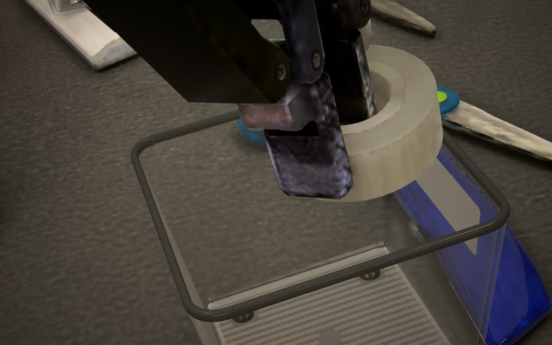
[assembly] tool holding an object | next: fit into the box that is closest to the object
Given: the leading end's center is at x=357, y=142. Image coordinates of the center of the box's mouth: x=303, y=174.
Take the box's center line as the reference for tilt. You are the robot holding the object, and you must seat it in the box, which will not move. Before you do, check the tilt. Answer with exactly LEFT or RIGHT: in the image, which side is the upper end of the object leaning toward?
LEFT
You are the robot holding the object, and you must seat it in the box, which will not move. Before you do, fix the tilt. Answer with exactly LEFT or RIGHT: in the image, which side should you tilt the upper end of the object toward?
RIGHT
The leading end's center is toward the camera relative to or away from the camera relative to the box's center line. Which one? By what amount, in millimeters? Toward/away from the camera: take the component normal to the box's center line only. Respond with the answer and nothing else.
5.8 mm away
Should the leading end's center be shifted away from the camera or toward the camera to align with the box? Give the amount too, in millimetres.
5.8 mm toward
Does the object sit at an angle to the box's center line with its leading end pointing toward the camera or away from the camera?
away
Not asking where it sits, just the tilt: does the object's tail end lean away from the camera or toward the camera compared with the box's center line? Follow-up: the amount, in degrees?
6° toward
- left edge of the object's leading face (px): x=274, y=159
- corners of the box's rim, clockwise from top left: x=131, y=142, x=384, y=68, x=512, y=212, x=196, y=316
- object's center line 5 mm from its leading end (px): x=355, y=130
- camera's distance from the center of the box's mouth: 31.5 cm
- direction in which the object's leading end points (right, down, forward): [0.21, 0.73, 0.65]
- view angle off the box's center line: 54°
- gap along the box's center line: 5.3 mm
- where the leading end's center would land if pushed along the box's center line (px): x=359, y=156
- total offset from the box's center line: 19.2 mm
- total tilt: 7°
